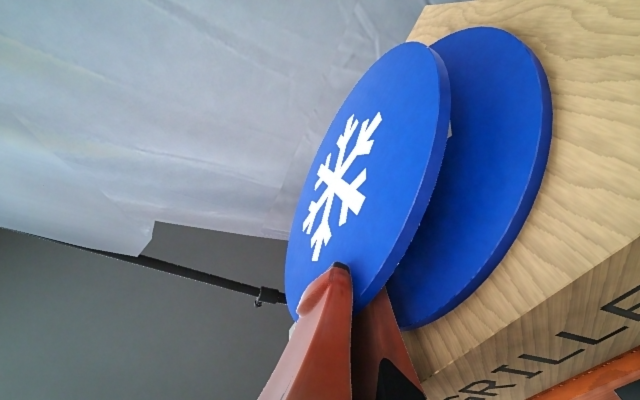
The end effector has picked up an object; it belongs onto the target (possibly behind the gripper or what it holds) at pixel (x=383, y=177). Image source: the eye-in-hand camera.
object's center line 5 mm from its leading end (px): (334,182)
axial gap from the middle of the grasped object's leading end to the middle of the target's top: 16.4 mm

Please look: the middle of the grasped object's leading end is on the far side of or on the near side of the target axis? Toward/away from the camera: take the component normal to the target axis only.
far side
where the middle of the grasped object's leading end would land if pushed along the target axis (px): (366,194)

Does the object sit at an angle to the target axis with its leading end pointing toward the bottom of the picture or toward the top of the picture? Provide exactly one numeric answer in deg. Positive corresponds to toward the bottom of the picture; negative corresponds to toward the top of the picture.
1

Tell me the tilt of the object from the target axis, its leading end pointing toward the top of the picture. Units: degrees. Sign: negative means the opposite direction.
-1
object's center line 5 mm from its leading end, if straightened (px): (334,182)

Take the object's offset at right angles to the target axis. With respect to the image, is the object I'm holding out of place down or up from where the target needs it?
down

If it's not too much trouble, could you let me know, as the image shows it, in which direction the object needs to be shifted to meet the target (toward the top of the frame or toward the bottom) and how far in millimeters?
Toward the top of the frame, 12.3 mm

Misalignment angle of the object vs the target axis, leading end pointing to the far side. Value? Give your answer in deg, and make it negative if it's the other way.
-1
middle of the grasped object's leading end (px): (342,185)
